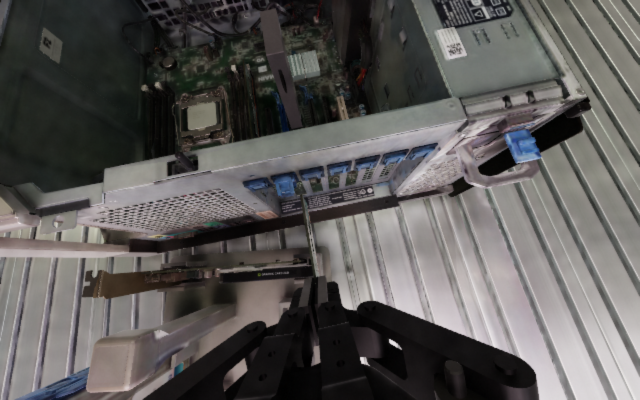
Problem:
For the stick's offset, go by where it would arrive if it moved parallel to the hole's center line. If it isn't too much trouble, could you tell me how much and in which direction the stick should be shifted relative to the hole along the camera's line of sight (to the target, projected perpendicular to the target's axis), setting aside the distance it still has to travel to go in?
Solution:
19.3 mm away from the camera

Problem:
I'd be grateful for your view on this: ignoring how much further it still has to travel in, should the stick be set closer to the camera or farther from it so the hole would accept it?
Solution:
farther

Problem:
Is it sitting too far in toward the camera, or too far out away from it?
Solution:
Too far in toward the camera
